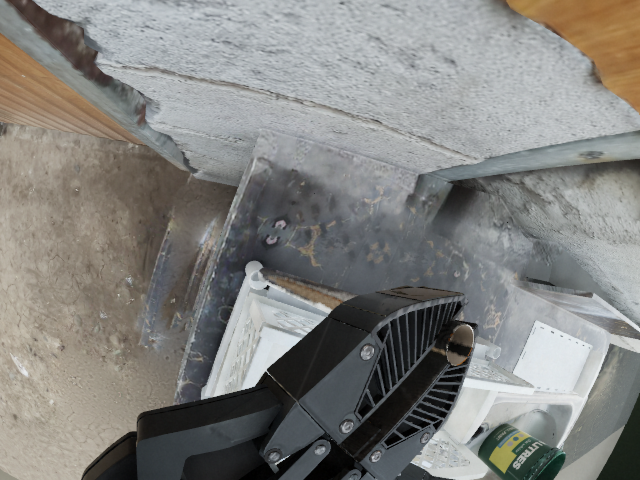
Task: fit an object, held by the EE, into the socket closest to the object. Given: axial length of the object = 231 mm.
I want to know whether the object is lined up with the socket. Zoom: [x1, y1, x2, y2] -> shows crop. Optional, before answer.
[220, 230, 320, 330]
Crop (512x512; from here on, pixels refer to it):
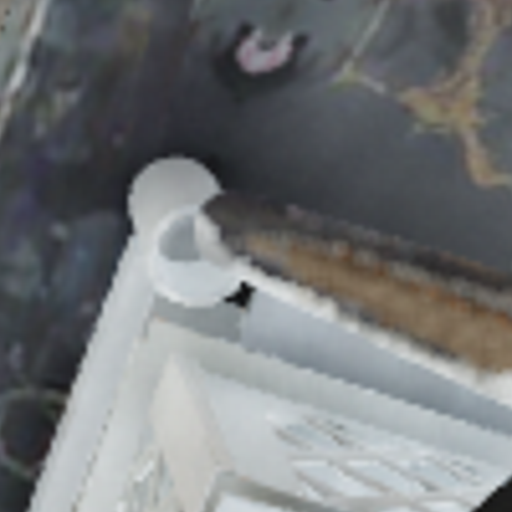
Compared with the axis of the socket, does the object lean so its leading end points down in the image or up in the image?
down
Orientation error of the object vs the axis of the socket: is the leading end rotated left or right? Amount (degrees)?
left, 10.0 degrees
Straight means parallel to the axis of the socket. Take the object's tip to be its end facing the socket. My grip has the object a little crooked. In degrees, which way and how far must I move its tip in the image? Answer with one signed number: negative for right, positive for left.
-10.0°
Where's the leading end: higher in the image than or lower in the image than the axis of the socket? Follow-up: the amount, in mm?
higher, 5.5 mm
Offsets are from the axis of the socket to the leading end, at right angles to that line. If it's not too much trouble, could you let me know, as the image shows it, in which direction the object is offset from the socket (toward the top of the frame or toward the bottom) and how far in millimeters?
Toward the top of the frame, 5.5 mm
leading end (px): [233, 229]
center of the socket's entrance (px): [198, 255]
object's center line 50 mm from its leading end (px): [322, 265]
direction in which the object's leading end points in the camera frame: [-0.44, -0.01, 0.90]
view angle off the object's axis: 18.0 degrees
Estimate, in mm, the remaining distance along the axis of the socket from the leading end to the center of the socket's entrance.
Can't tell exactly from nearly end-on: roughly 0 to 26 mm. A side view would help.
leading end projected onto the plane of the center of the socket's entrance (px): [231, 226]
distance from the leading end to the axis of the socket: 8.6 mm
